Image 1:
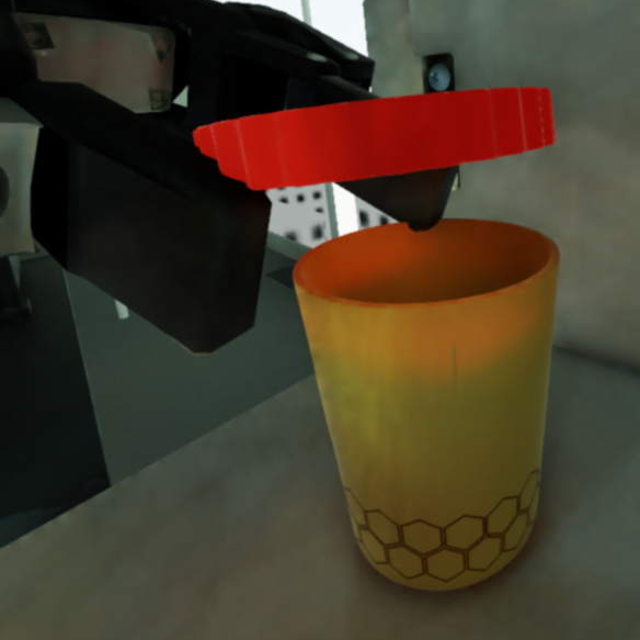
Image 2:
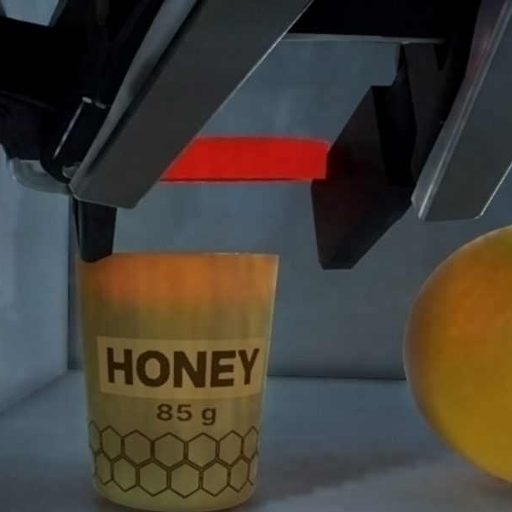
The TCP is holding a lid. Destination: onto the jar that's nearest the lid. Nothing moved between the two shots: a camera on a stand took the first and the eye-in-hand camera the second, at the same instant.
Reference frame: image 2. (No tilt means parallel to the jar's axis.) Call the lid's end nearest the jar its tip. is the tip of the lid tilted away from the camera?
yes
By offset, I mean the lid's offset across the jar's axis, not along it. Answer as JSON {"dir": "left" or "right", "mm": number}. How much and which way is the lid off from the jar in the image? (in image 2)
{"dir": "right", "mm": 7.4}
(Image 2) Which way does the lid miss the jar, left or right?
right
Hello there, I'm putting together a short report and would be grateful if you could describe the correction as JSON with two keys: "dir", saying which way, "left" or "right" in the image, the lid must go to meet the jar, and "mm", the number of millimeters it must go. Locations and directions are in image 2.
{"dir": "left", "mm": 7.4}
